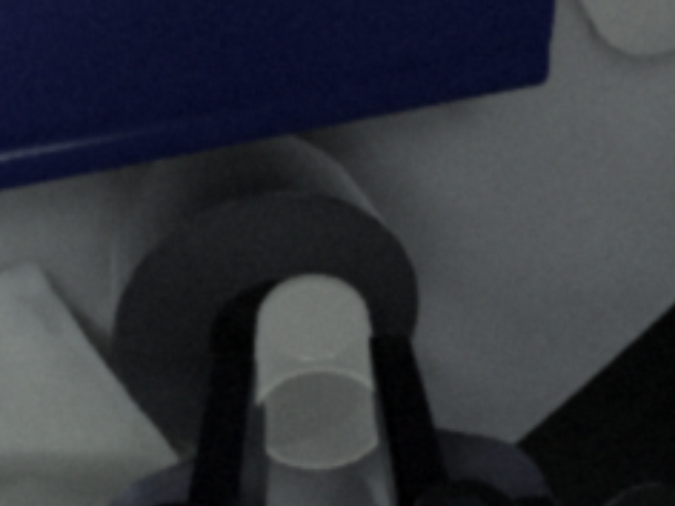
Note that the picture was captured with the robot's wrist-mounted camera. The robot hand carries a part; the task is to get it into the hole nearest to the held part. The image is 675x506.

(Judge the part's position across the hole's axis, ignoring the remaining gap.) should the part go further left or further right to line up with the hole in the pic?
further left
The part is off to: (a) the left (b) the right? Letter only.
b
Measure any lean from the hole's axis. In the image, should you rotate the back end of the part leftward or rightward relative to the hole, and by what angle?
Rightward, 12°
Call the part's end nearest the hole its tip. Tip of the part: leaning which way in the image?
Right
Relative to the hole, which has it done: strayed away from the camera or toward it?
toward
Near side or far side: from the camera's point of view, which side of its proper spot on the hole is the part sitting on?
Near side
